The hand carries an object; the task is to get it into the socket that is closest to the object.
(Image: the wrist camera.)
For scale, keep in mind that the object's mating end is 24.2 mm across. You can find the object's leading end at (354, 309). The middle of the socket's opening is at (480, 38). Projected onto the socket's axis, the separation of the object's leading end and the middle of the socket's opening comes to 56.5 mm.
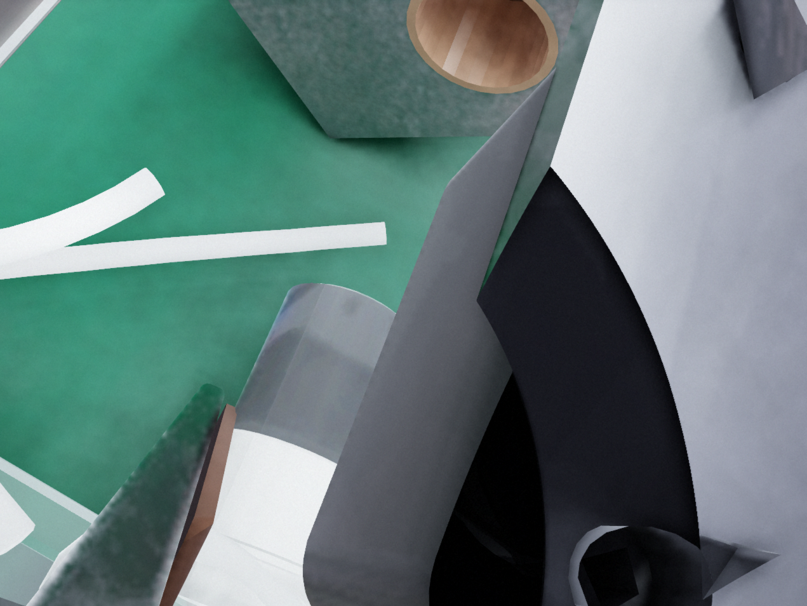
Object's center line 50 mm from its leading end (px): (239, 591)
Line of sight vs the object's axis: 67 degrees
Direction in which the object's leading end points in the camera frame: [0.32, -0.85, 0.42]
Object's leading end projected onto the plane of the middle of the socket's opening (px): (448, 72)

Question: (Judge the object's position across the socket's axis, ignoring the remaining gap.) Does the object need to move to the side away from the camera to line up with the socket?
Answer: No

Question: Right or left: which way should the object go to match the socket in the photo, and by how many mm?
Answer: Right, 3.5 mm

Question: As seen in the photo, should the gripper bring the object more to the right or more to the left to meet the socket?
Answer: It should bring it more to the right.

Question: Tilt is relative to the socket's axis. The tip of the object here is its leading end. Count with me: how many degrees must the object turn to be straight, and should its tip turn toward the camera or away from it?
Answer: 4 degrees, toward the camera.

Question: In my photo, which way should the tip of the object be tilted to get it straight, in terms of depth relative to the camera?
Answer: Toward the camera
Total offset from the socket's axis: 13.0 mm
